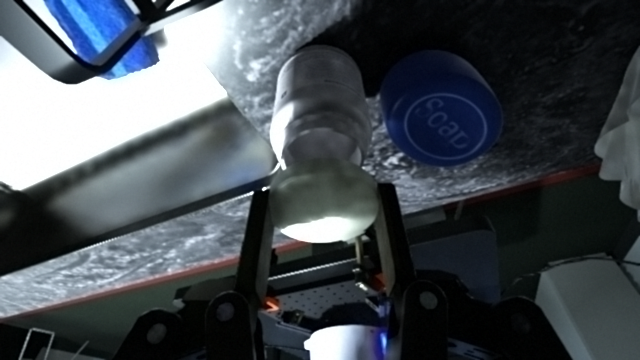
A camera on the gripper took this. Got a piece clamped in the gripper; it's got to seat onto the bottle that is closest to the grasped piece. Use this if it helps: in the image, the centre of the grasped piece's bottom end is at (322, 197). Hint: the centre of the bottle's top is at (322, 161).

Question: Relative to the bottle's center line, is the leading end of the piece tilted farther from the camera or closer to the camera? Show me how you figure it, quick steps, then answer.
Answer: If it were straight, the piece would be seen about 52° from end-on
It's seen about 49° from end-on
Its back end leans 52 - 49 = 3° closer to the camera, so its leading end points farther from the camera
=> Farther
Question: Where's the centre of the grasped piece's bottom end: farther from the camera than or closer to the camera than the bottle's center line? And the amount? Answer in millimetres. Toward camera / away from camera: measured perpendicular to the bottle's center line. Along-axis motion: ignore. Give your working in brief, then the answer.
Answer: Leading end at (322, 197), bottle at (322, 161)
Gap along the axis ≈ 19.0 mm
Pushed straight on, it lands at (322, 163)
Its miss has a component of 2.6 px farther from the camera
Scale that way ≈ 1.6 px/mm
Offset = 2.6 / 1.6 = 1.6 mm
=> Farther, 1.6 mm
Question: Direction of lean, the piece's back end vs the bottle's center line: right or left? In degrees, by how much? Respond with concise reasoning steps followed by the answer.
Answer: Leading end at (322, 197)
10 mm back along its center line: (323, 217)
If it were straight, that would be at (323, 218)
The difference has a component of 0.4 px right
At about 2.64 px/mm, that's 0.4 / 2.64 = 0.2 mm
Its back end leans asin(0.2 / 10) = 1° that way, so its leading end points left
=> Right, 1°
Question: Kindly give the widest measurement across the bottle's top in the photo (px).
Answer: 85 px
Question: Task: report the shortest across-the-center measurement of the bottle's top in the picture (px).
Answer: 60 px
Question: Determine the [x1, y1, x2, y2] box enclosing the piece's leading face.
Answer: [268, 157, 376, 228]
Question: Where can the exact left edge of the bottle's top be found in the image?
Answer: (280, 162)
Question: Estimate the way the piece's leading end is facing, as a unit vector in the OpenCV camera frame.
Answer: [-0.03, -0.72, 0.69]
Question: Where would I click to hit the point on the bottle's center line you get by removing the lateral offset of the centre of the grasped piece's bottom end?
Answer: (323, 194)
